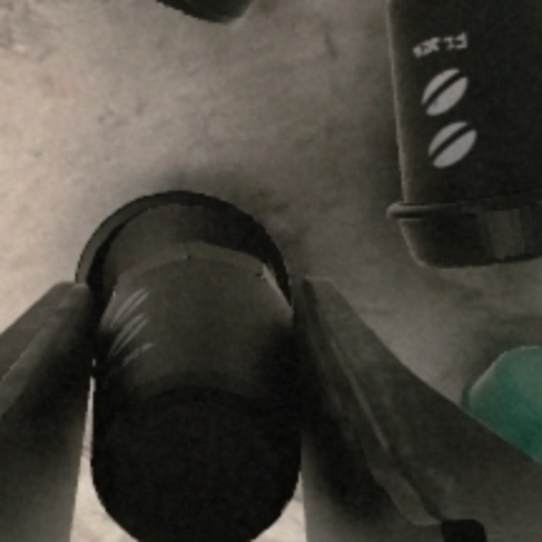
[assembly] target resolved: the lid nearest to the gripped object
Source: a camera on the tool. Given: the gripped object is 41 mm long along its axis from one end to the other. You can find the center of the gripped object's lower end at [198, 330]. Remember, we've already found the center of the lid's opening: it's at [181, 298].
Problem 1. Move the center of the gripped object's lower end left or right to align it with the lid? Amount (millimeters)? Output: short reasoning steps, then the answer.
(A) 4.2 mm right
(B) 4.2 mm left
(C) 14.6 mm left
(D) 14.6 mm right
Leading end at [198, 330], lid at [181, 298]
Gap along the axis ≈ 10.3 mm
Pushed straight in, it lands at [204, 309]
Its miss has a component of 24.9 px right
Scale that way ≈ 5.99 px/mm
Offset = 24.9 / 5.99 = 4.2 mm
=> B
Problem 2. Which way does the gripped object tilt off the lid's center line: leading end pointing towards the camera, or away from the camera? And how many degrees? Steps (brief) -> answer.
Leading end at [198, 330]
30 mm back along its center line: [196, 428]
If it were straight, that would be at [175, 410]
The difference has a component of 11.9 px away from the camera
At about 7.16 px/mm, that's 11.9 / 7.16 = 1.7 mm
Its rear end leans asin(1.7 / 30) = 3° that way, so its leading end points towards the camera
=> towards, 3°
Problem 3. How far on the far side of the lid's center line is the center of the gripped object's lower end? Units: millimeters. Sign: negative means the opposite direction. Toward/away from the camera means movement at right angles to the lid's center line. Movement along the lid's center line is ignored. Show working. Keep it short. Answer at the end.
Leading end at [198, 330], lid at [181, 298]
Gap along the axis ≈ 10.3 mm
Pushed straight in, it lands at [204, 309]
Its miss has a component of 3.2 px away from the camera
Scale that way ≈ 5.69 px/mm
Offset = 3.2 / 5.69 = 0.6 mm
=> 0.6
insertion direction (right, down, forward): [0.03, -0.21, 0.98]
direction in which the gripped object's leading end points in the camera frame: [-0.05, -0.30, 0.95]
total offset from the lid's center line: 4.2 mm
